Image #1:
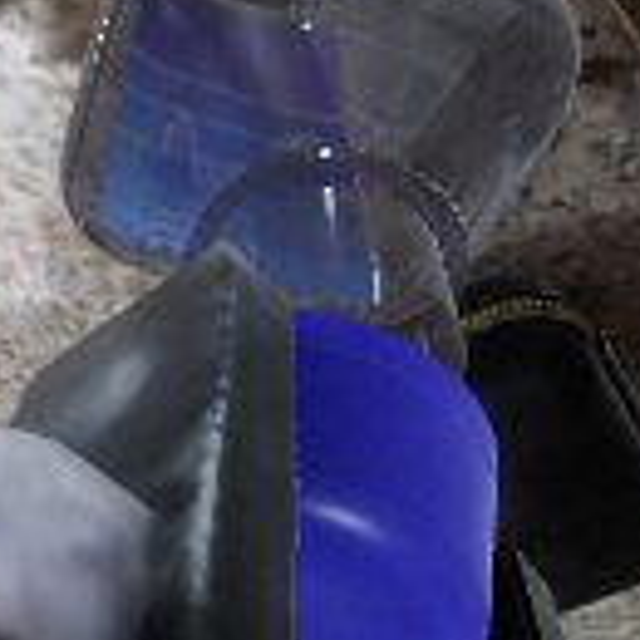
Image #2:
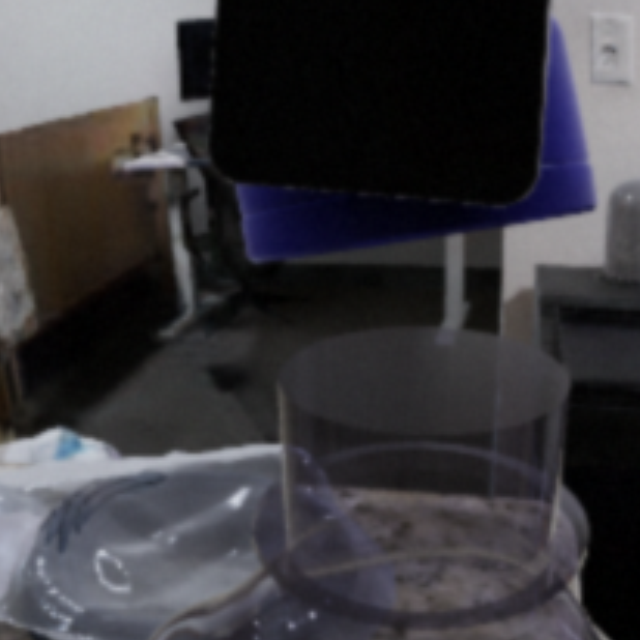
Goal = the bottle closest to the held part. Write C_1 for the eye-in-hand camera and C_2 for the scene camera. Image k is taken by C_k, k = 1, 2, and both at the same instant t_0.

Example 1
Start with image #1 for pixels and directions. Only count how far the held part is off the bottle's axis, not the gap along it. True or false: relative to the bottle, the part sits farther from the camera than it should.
False
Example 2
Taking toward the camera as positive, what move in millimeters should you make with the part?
-3 mm
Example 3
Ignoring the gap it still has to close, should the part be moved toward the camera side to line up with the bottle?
No
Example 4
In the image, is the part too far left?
Yes
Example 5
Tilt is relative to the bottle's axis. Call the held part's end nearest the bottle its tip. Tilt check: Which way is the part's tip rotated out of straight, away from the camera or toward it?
The tip is rotated 2° away from the camera.
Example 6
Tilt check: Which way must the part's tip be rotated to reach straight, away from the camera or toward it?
The tip must be rotated 2° toward the camera.
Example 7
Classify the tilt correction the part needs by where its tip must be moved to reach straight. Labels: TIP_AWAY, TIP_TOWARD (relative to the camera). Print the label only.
TIP_TOWARD
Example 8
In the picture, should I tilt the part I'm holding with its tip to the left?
Yes
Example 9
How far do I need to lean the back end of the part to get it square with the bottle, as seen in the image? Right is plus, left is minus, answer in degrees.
14°
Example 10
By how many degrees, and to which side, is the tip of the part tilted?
14° to the right
